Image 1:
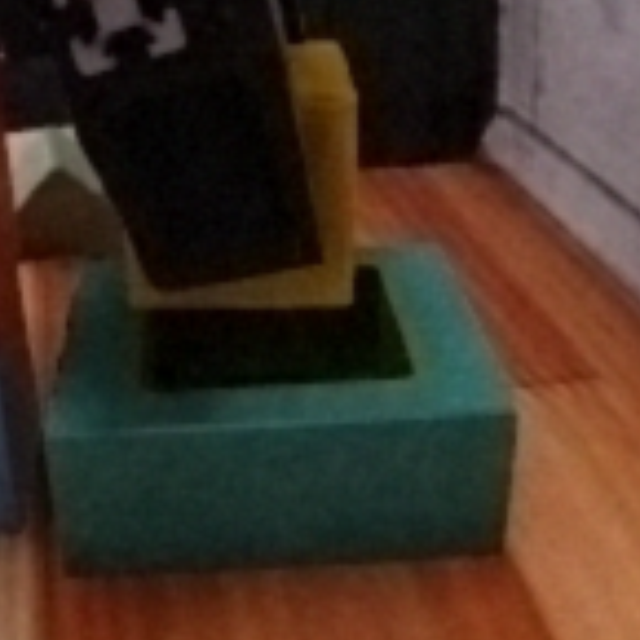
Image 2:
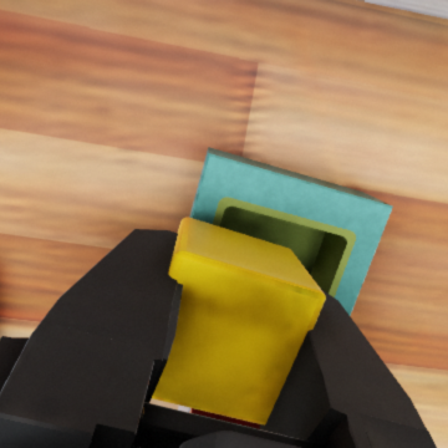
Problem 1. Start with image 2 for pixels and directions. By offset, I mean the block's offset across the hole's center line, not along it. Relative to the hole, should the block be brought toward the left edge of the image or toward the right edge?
It should be brought toward the right edge.
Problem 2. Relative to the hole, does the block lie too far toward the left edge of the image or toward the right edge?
It lies too far toward the left edge.
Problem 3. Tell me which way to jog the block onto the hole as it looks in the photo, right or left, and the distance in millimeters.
Right, 12.4 millimeters
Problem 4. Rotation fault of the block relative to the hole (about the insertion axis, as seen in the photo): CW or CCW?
CW
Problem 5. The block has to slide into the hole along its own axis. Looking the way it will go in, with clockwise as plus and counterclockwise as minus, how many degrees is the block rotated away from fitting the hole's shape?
+3°
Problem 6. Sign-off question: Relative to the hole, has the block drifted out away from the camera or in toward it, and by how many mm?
In toward the camera, 3.1 mm
